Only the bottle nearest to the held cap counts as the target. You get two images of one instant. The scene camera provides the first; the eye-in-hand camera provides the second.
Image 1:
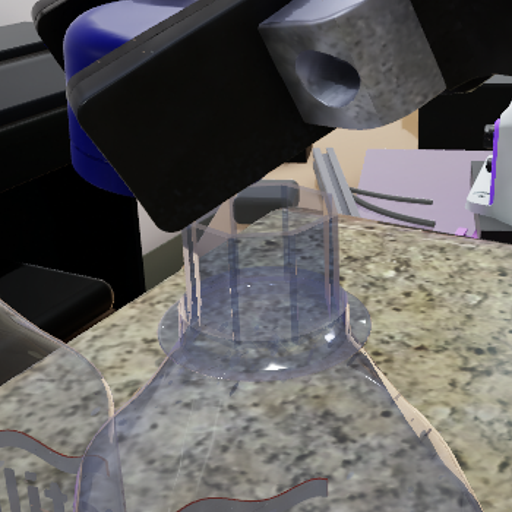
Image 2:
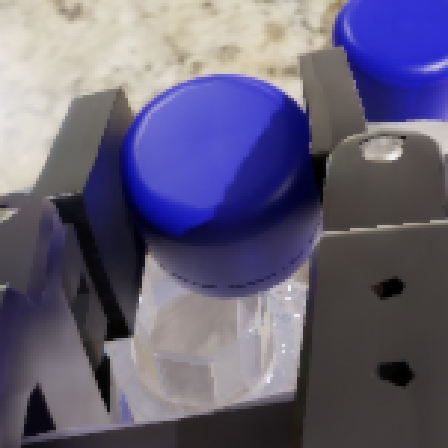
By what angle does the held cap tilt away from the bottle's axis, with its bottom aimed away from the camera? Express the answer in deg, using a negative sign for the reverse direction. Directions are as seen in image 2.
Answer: +2
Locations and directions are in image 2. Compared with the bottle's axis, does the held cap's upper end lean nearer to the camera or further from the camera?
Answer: Nearer
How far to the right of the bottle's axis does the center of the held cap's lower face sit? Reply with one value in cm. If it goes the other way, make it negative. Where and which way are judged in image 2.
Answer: +0.70
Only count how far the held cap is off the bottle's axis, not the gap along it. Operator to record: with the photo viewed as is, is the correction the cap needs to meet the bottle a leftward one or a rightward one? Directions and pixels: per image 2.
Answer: Leftward
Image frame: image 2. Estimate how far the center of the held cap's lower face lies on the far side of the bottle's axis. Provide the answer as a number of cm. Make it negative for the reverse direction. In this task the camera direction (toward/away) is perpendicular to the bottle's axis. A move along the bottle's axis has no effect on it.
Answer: +1.03
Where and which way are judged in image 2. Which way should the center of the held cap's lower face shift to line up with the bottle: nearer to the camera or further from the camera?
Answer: Nearer
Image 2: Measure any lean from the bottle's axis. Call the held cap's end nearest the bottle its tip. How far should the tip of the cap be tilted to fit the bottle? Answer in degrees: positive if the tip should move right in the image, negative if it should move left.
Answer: -7°
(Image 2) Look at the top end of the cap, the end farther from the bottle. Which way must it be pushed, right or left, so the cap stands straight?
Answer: Right
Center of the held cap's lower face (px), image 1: (174, 157)
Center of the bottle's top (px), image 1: (259, 207)
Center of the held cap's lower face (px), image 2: (233, 216)
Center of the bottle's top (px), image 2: (198, 298)
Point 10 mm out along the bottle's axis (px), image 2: (193, 267)
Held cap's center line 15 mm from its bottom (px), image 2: (218, 164)
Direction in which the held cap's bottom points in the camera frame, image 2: [0.11, 0.52, 0.85]
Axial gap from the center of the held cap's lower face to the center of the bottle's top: 0.71 cm
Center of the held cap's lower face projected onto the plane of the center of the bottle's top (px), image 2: (235, 239)
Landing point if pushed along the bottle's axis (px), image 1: (178, 203)
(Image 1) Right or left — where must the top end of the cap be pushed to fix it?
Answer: It must be pushed to the left.
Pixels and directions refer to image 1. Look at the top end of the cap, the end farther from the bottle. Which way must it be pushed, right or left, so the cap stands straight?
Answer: Left
